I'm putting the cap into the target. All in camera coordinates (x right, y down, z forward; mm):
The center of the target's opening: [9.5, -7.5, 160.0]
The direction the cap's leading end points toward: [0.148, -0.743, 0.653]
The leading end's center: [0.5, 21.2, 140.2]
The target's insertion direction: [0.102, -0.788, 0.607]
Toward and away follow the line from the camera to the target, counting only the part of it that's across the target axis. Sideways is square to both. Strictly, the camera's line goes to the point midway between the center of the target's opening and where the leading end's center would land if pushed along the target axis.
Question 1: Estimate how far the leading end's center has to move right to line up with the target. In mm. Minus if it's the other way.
5.3

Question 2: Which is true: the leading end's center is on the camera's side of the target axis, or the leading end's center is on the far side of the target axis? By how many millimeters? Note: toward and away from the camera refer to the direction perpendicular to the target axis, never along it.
2.0 mm to the far side

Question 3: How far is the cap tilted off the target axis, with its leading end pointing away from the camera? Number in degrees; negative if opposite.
3.6

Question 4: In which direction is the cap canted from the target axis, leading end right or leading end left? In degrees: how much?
2.7° right
